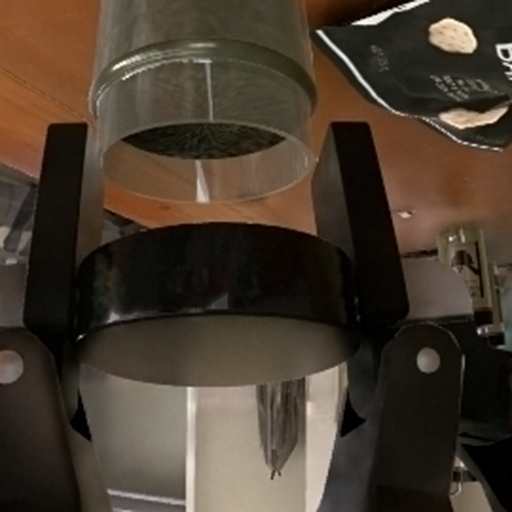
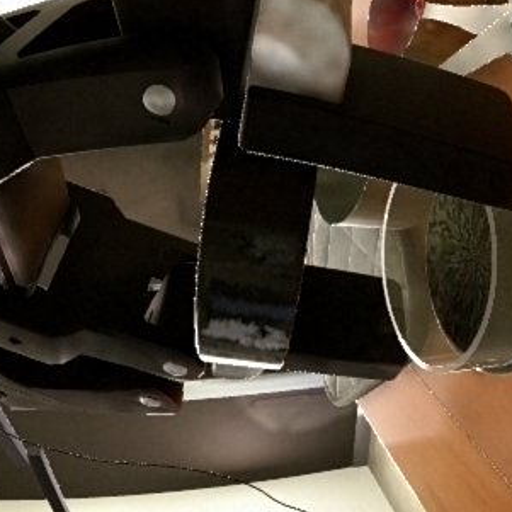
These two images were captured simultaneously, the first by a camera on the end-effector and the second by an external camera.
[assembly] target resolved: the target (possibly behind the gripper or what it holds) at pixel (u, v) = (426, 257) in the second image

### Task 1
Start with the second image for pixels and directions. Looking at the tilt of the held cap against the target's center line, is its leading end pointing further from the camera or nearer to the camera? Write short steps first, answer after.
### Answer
If it were straight, the held cap would be seen about 77° from end-on
It's seen about 85° from end-on
Its rear end leans 85 - 77 = 8° further from the camera, so its leading end points nearer to the camera
=> Nearer
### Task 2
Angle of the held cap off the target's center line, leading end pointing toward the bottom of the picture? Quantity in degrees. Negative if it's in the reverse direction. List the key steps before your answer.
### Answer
Leading end at [294, 226]
10 mm back along its center line: [232, 218]
If it were straight, that would be at [231, 227]
The difference has a component of 9.5 px toward the top of the picture
At about 6.46 px/mm, that's 9.5 / 6.46 = 1.5 mm
Its rear end leans asin(1.5 / 10) = 9° that way, so its leading end points toward the bottom of the picture
=> +9
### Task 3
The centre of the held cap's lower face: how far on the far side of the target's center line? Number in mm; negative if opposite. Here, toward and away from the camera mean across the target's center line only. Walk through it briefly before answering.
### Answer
The second image: leading end at [294, 226], target at [426, 257]
The first image: leading end at [215, 285], target at [203, 168]
Let g be the gap along the axis, d the offset away from the second image's camera, and s the offset downward in the second image
s ≈ -5.2 mm
In the second image it looks 20.8 mm out along the axis: 0.88 g + 0.48 d + 0.02 s = 20.8
In the first image it looks 18.8 mm out along the axis: 0.93 g - 0.26 d + 0.27 s = 18.8
Solving: g = 22.4 mm, d = 2.5 mm
=> +2.5
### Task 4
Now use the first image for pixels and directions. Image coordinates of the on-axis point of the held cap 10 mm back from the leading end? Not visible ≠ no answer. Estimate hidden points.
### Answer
[216, 345]
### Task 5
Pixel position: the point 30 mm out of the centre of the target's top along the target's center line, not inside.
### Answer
[204, 335]
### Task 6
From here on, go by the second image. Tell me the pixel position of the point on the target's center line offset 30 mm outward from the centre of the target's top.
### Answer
[250, 261]
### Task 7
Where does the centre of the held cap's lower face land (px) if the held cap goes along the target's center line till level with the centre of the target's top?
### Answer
[420, 227]
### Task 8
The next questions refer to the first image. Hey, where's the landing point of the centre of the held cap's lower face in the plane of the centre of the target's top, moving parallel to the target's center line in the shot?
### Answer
[214, 157]
